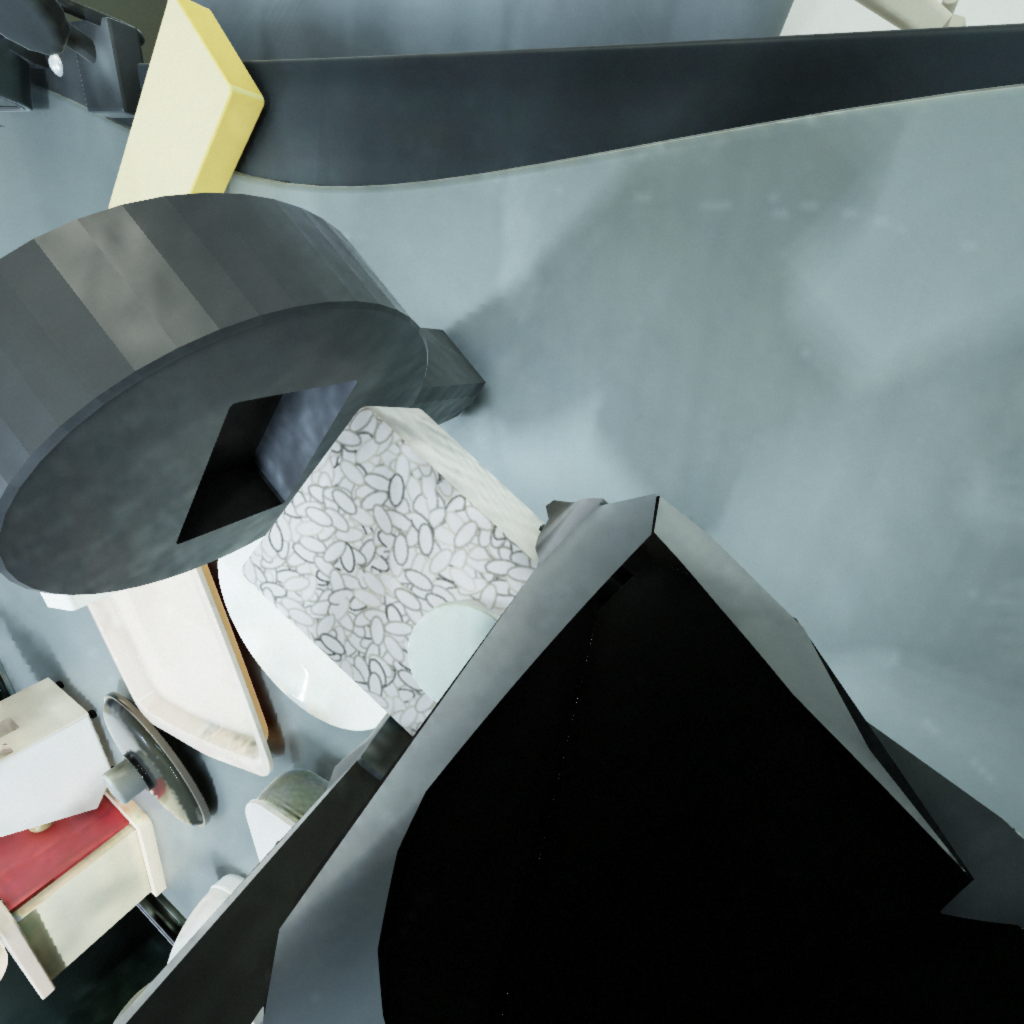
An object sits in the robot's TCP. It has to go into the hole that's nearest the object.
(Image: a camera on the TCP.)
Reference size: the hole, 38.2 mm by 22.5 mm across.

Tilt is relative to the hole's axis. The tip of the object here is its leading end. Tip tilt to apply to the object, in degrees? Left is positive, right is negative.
-8°
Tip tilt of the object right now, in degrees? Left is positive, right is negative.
+8°
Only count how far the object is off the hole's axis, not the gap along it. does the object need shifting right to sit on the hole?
no
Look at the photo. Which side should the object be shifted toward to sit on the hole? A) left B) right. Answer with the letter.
A
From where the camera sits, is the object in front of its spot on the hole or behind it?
behind
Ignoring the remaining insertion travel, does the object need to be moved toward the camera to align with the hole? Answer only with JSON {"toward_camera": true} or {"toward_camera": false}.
{"toward_camera": true}
